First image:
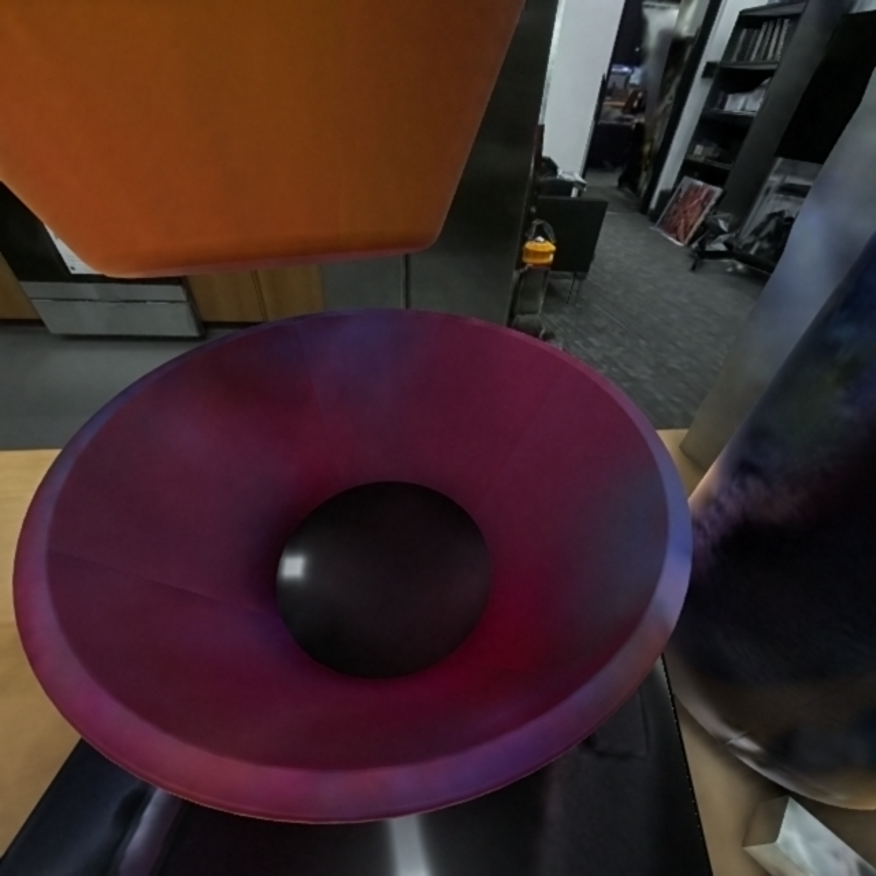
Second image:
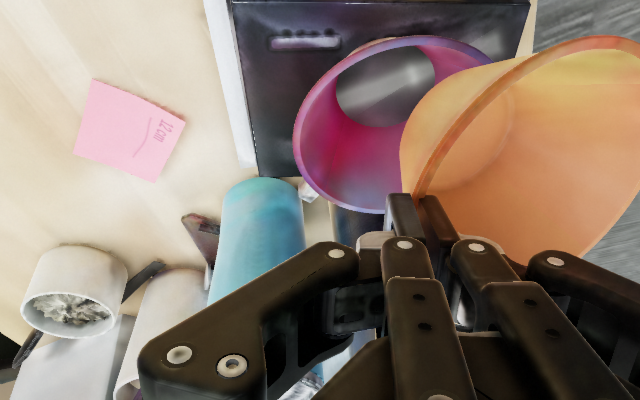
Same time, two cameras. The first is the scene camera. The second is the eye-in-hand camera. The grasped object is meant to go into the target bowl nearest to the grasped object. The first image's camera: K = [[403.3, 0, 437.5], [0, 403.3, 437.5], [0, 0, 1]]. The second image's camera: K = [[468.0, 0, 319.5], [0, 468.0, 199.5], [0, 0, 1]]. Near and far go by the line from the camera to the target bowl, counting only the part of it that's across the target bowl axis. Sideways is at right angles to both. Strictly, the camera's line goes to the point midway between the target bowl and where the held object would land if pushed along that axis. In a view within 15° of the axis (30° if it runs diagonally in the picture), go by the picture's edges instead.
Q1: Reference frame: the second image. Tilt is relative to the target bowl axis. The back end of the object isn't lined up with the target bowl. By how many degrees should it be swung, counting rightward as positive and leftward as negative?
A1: -20°
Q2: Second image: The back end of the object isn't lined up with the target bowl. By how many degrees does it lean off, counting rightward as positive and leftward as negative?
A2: +20°
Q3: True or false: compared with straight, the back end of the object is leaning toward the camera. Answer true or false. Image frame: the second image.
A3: true
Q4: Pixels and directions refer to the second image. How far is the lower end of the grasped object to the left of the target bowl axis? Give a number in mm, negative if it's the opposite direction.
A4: -27
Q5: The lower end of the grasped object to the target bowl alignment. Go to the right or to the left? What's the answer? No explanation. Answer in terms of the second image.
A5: Left
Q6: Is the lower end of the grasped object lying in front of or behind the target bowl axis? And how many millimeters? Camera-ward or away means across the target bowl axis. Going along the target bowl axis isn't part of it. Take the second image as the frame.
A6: 14 mm in front
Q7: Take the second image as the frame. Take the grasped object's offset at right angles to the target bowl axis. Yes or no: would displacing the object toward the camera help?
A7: No
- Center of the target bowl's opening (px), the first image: (383, 429)
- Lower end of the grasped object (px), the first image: (284, 264)
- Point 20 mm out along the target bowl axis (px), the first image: (378, 343)
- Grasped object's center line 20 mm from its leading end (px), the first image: (259, 147)
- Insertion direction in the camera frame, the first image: [-0.05, 0.75, 0.66]
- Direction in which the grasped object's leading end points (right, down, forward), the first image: [0.09, 0.91, 0.40]
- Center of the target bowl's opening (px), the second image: (402, 140)
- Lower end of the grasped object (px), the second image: (456, 132)
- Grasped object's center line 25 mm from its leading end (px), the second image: (489, 156)
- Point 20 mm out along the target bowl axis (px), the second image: (409, 164)
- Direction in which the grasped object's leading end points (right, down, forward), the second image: [-0.36, -0.53, 0.76]
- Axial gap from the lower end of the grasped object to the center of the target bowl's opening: 26 mm
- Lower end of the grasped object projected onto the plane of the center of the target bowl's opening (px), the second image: (442, 101)
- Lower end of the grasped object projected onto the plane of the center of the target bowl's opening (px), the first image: (306, 370)
